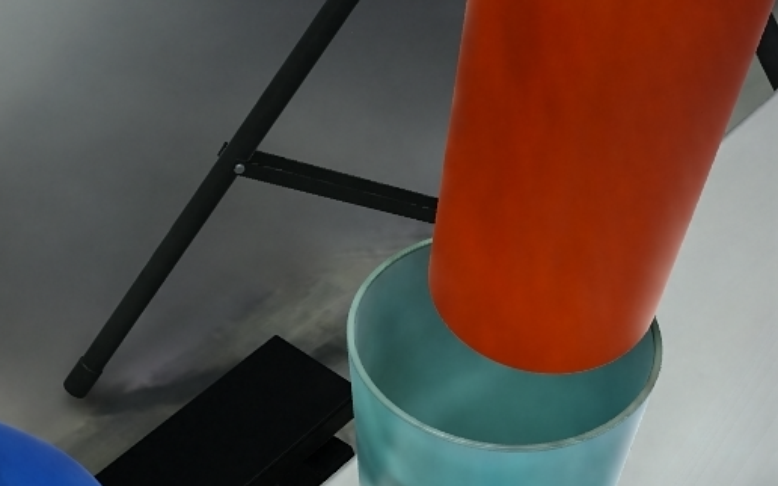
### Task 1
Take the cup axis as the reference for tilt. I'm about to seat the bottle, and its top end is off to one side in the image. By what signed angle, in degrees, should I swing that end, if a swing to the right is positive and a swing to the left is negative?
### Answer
-4°
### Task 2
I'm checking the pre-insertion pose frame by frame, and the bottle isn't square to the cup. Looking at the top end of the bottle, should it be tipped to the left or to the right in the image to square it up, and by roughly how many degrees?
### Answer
To the left, about 4°
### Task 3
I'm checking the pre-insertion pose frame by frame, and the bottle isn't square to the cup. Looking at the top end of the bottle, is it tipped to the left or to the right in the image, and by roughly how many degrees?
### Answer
To the right, about 4°
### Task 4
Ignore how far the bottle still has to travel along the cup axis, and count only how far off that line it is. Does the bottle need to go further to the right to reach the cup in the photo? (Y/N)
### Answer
N
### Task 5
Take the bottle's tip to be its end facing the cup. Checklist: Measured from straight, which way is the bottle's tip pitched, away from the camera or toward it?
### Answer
The tip is pitched 7° away from the camera.
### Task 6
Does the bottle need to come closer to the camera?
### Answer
Yes.
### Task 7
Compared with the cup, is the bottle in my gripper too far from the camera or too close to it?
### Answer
It's too far from the camera.
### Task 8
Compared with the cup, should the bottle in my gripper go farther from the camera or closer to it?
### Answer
It should go closer to the camera.
